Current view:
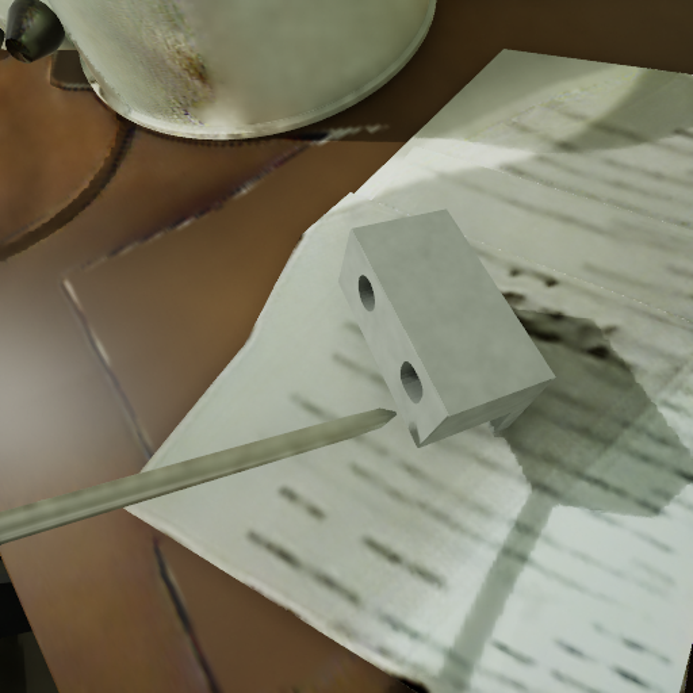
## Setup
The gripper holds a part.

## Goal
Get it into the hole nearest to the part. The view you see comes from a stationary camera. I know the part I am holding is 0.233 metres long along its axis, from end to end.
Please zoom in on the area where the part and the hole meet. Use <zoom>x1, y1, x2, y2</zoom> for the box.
<zoom>310, 330, 450, 470</zoom>
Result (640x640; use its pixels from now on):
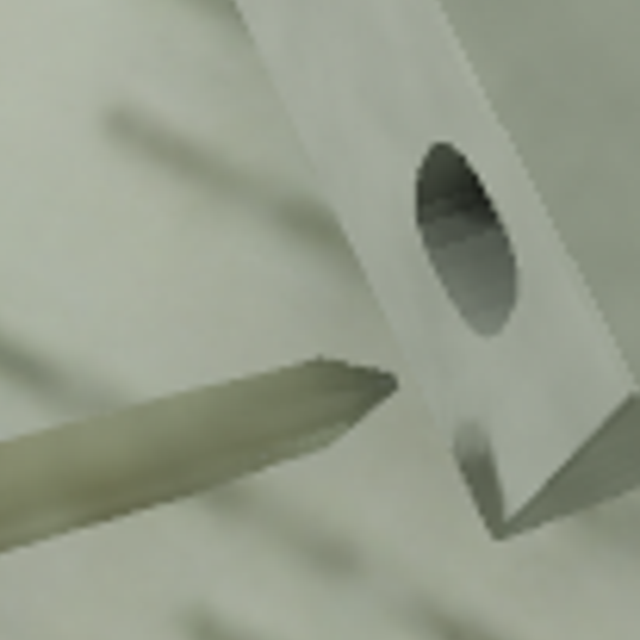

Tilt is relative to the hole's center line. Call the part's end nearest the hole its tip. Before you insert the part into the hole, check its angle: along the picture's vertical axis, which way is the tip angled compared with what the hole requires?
Down

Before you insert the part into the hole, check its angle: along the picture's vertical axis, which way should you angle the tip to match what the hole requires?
Up

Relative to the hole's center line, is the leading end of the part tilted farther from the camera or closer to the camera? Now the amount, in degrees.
Farther, 11°

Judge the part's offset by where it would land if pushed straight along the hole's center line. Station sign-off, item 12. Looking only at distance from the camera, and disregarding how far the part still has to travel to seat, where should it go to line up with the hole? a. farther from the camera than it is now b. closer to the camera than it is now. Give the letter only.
b

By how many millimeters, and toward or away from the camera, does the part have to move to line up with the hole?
6.3 mm toward the camera.

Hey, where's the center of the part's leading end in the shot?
[394, 382]

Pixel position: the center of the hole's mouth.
[464, 241]

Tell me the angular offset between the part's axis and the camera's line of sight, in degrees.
58°

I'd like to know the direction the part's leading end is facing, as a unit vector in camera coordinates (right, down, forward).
[0.86, -0.17, 0.47]

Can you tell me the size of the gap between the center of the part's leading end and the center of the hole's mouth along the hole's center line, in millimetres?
4.4 mm

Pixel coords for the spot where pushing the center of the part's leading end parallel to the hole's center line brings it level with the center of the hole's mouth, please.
[459, 359]
